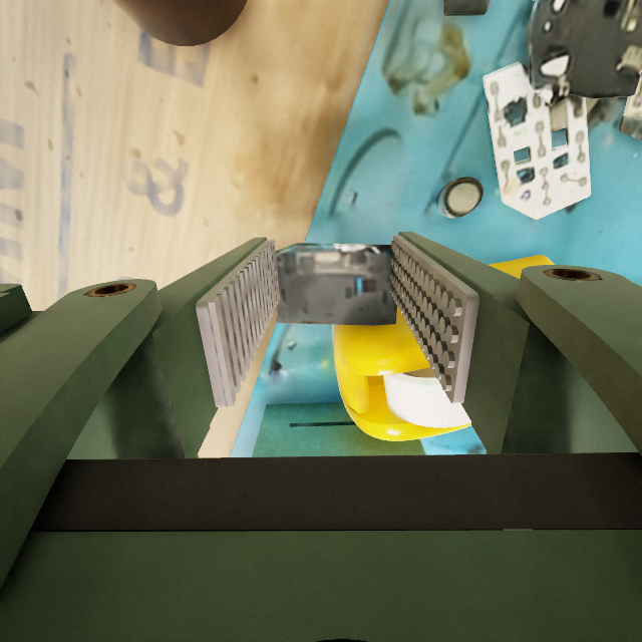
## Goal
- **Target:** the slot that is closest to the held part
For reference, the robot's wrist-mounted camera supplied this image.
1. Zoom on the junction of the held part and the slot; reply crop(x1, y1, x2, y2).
crop(180, 200, 530, 550)
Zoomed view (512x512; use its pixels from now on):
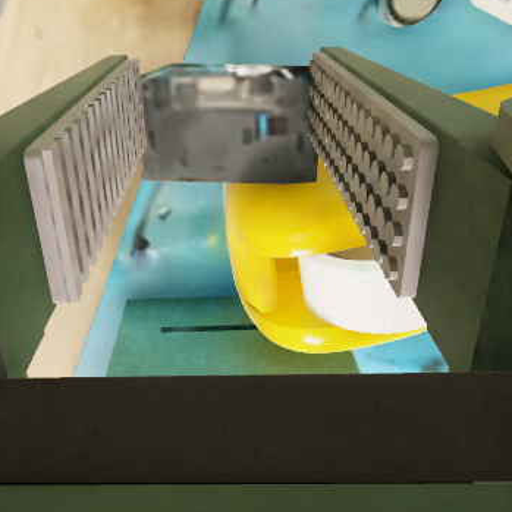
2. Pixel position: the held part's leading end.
(227, 181)
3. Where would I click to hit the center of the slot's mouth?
(231, 327)
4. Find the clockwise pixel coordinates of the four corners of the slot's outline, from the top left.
(160, 327), (302, 323), (303, 328), (160, 332)
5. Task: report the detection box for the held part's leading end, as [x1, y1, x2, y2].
[141, 178, 316, 185]
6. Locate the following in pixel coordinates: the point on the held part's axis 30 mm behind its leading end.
(223, 76)
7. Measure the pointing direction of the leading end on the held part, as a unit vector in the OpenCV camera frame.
[0.05, 0.86, 0.51]
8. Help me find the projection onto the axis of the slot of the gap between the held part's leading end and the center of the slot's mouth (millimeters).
58.7 mm
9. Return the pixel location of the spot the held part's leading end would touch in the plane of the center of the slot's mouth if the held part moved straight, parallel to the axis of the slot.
(232, 352)
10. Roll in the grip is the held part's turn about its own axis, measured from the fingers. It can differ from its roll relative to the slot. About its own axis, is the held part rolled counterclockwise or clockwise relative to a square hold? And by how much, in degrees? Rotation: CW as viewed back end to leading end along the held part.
clockwise, 6°
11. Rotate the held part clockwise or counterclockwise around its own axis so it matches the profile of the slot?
counterclockwise
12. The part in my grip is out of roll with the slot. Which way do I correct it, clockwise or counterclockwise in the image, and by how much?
Counterclockwise, by 7°.
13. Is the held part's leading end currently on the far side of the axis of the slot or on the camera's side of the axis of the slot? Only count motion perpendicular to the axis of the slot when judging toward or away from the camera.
camera's side
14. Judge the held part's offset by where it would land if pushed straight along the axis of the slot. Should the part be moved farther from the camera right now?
Yes
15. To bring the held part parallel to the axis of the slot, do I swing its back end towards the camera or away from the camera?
away
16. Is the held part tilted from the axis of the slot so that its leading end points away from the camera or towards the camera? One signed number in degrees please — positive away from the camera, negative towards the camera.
9
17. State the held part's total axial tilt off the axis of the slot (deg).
9°
